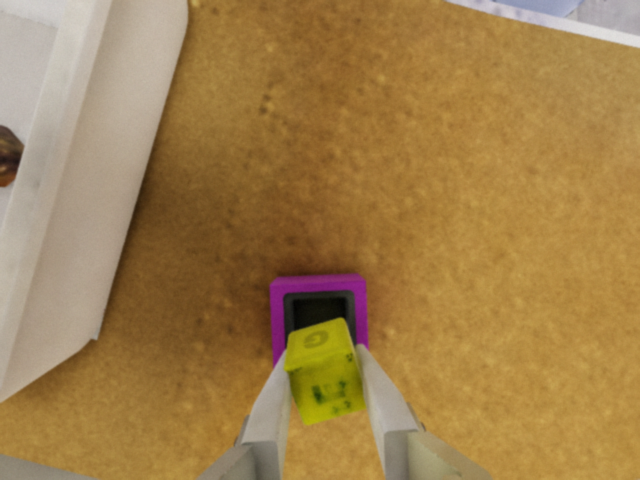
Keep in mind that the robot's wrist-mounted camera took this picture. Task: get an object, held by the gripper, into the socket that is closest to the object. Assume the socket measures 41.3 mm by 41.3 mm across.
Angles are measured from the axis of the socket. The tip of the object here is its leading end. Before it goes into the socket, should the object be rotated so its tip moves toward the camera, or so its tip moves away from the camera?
It should be rotated so its tip moves away from the camera.
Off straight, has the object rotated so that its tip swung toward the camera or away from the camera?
Toward the camera
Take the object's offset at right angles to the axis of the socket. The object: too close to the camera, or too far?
Too far
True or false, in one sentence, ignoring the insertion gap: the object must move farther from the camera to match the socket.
False, it must not move farther from the camera.
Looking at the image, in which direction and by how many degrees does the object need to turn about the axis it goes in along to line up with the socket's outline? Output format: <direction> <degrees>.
clockwise 15.0
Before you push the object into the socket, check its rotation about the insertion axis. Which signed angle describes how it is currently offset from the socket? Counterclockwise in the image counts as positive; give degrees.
+15.0°
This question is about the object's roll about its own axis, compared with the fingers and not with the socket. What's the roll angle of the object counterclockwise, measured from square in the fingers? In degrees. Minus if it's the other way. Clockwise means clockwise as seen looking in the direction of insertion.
13.5
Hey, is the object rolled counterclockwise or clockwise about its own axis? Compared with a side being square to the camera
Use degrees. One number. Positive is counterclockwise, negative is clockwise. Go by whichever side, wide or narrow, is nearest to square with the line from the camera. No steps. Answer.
13.6
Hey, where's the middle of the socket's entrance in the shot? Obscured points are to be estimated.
(320, 327)
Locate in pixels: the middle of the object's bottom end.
(324, 348)
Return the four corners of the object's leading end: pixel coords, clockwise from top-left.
(288, 331), (343, 315), (358, 363), (306, 379)
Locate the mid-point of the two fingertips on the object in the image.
(324, 360)
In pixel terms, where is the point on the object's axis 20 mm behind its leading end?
(325, 369)
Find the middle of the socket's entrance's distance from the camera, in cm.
20.1 cm
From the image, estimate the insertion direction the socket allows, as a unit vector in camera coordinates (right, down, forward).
[-0.01, -0.01, 1.00]
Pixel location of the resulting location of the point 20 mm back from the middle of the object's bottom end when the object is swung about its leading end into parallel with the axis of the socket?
(325, 362)
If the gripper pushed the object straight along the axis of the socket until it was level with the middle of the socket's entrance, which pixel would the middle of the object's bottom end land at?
(323, 336)
